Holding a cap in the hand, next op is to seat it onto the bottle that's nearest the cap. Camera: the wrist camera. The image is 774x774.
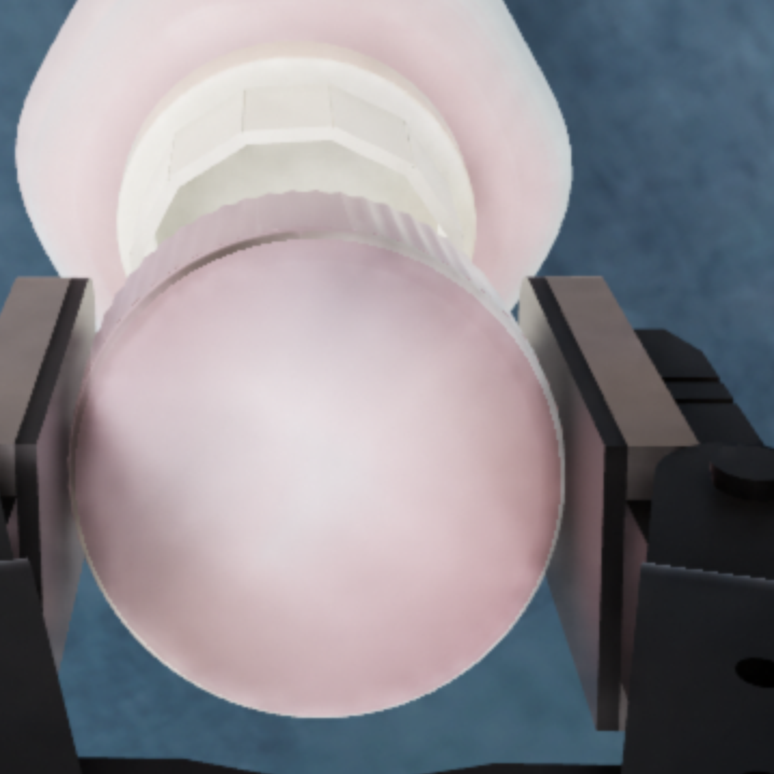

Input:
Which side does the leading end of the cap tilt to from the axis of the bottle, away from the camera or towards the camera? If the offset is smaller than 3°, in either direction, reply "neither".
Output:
away
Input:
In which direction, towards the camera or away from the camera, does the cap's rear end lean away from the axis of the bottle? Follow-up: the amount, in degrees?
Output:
towards, 11°
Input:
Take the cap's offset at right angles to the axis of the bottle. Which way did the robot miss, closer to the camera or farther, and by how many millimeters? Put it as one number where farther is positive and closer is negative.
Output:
+2.9 mm
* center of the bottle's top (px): (298, 286)
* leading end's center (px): (307, 413)
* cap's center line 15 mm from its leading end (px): (312, 468)
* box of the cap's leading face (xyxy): [82, 188, 534, 634]
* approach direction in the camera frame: [0.06, -0.24, 0.97]
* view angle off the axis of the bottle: 24°
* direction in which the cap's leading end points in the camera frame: [0.05, -0.05, 1.00]
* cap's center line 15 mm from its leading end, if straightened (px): (310, 503)
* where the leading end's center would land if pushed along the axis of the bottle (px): (302, 313)
